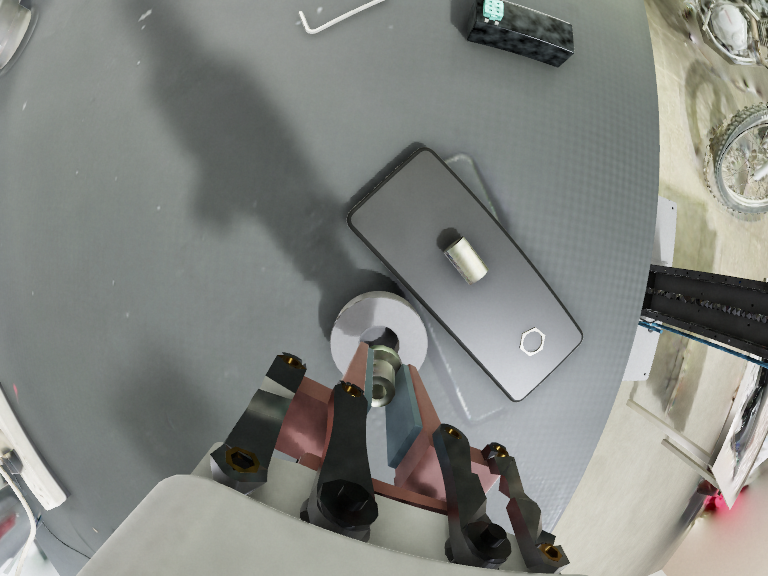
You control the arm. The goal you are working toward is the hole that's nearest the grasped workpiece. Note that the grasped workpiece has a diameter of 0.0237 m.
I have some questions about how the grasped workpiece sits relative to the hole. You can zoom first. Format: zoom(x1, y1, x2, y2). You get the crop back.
zoom(320, 300, 430, 410)
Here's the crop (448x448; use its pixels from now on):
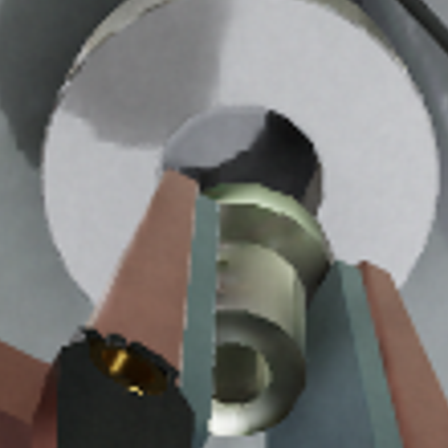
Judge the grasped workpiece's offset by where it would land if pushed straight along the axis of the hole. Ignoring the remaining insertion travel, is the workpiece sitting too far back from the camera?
Yes.
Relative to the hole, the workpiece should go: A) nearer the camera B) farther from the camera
A
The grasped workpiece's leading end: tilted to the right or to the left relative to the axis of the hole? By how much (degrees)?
right, 3.0 deg
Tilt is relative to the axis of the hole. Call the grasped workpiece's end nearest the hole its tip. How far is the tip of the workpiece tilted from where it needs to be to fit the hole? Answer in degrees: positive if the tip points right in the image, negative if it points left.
+3.0°
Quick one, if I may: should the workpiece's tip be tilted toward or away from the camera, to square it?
Away
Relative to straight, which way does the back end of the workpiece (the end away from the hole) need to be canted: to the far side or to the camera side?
Camera side
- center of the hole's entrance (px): (239, 185)
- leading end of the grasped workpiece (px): (240, 271)
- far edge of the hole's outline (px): (242, 265)
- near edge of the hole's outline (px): (237, 102)
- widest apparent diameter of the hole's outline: 171 px
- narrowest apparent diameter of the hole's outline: 158 px
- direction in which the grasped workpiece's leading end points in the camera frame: [0.03, -0.19, 0.98]
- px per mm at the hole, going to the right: 6.8
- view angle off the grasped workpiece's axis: 24.5 deg
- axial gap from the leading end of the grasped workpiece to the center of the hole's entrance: 31 mm
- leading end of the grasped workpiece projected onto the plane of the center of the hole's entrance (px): (238, 195)
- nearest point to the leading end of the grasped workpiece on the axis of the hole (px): (242, 260)
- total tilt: 4.2 deg
